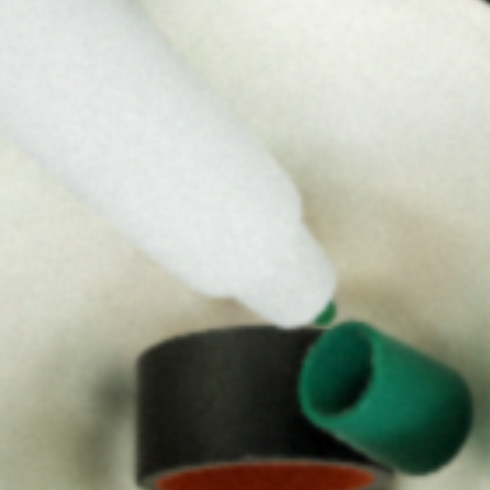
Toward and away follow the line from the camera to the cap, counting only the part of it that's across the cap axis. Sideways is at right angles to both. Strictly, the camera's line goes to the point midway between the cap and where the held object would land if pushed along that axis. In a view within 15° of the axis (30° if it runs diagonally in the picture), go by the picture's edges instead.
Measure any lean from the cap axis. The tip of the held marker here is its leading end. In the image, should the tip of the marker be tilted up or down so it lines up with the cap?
up

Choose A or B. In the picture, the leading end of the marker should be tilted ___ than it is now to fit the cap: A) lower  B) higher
B

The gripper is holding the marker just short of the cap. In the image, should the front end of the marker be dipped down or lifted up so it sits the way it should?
up

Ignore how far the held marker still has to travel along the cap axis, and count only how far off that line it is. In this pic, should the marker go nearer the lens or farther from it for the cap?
Farther

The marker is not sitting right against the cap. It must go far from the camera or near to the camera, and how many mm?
Far from the camera, by 2.7 mm.

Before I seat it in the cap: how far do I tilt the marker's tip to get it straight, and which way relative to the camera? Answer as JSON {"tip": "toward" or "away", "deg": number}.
{"tip": "toward", "deg": 7.6}

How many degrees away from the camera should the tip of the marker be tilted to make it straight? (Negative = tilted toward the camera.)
-7.6°

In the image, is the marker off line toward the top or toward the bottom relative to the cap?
Toward the top
